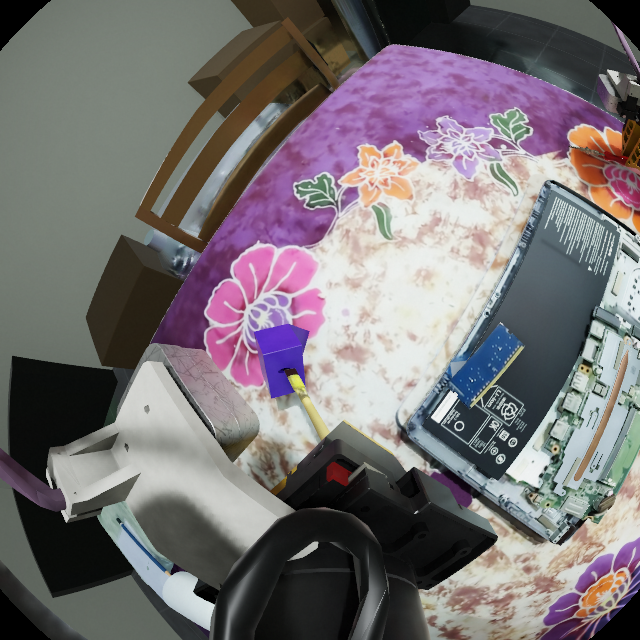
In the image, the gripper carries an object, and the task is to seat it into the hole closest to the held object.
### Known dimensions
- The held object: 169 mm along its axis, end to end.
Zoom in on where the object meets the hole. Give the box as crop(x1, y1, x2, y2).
crop(240, 310, 340, 410)
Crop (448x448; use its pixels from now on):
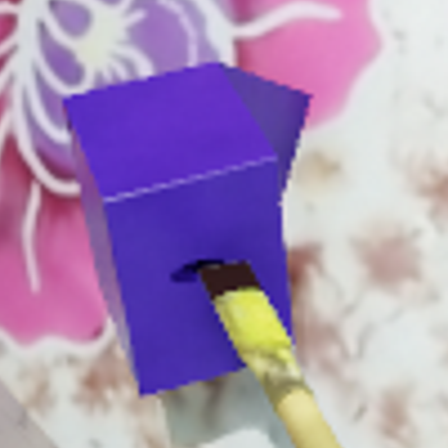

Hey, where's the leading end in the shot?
[222, 267]

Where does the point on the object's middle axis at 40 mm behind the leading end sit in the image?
[293, 402]

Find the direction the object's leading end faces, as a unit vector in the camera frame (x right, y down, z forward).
[-0.37, -0.42, 0.82]

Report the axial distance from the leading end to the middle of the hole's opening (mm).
4.2 mm

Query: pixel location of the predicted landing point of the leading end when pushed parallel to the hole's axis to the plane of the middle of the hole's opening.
[216, 255]

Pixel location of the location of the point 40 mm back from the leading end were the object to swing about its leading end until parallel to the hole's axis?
[294, 404]

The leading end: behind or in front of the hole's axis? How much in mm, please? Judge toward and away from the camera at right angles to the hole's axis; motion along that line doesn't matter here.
In front, 1.7 mm
